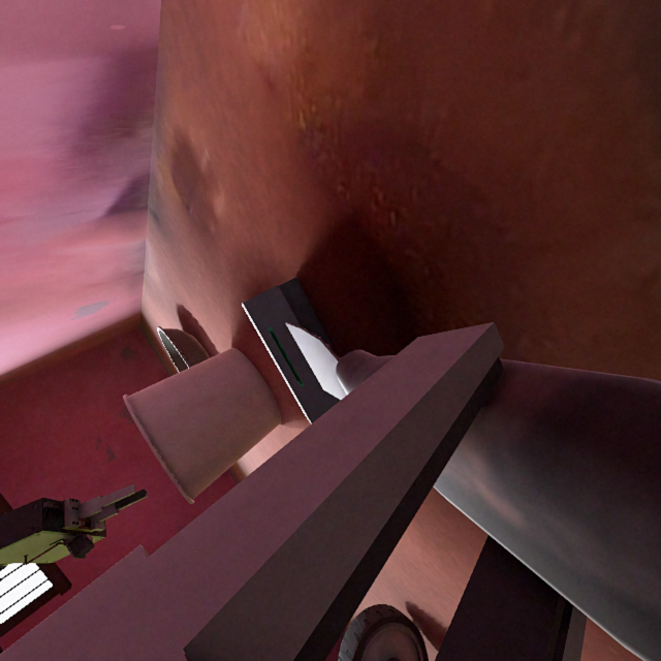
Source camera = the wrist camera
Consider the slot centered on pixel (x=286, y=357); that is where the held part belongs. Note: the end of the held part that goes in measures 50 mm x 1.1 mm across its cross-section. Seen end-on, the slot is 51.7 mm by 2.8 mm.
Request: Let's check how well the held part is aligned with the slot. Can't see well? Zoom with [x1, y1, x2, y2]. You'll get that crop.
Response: [250, 300, 370, 420]
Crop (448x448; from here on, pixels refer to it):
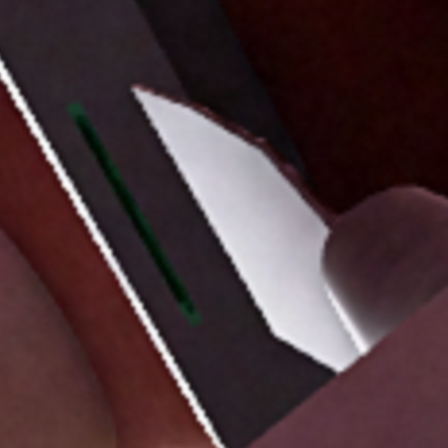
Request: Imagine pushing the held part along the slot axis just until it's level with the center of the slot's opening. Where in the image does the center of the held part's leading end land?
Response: (144, 180)
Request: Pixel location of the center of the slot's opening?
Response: (135, 216)
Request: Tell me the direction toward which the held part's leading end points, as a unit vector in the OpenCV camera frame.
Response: [-0.28, -0.02, 0.96]
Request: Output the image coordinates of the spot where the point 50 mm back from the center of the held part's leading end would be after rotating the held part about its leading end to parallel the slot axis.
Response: (289, 252)
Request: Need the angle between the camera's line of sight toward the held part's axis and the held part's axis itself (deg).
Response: 13°
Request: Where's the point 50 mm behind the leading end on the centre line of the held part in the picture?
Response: (289, 250)
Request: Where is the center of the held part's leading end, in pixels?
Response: (207, 212)
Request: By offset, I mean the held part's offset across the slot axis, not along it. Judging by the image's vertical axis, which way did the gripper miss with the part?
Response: Up
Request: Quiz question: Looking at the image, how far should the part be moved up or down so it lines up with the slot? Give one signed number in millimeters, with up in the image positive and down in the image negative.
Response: -8 mm
